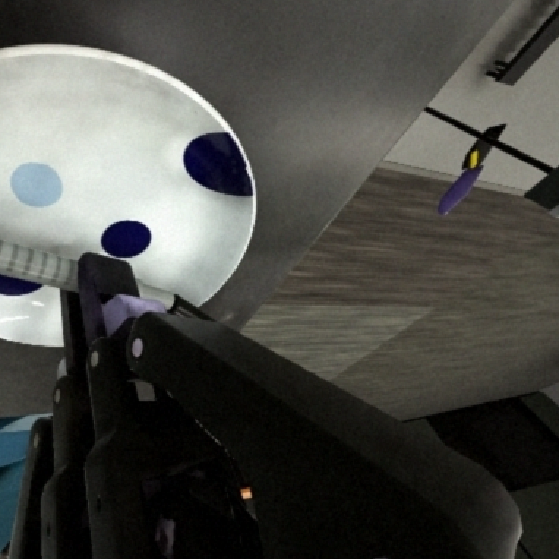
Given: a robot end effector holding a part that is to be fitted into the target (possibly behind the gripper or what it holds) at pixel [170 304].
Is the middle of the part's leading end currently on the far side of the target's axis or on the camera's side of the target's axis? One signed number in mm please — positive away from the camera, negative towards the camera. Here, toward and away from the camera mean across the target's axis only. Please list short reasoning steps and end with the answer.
Leading end at (168, 300), target at (170, 304)
Gap along the axis ≈ 6.7 mm
Pushed straight in, it lands at (177, 306)
Its miss has a component of 7.2 px towards the camera
Scale that way ≈ 1.25 px/mm
Offset = 7.2 / 1.25 = 5.8 mm
=> -5.8
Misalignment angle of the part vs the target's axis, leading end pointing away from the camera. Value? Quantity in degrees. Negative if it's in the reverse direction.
5
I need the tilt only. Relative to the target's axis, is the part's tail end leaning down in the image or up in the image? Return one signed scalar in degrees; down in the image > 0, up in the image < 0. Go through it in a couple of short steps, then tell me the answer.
Leading end at (168, 300)
50 mm back along its center line: (65, 273)
If it were straight, that would be at (78, 240)
The difference has a component of 34.7 px down in the image
At about 2.68 px/mm, that's 34.7 / 2.68 = 12.9 mm
Its tail end leans asin(12.9 / 50) = 15° that way, so its leading end points up in the image
=> 15
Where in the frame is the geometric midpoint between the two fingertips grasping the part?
(96, 273)
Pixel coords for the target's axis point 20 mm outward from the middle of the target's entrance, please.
(140, 285)
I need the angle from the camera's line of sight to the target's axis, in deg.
54
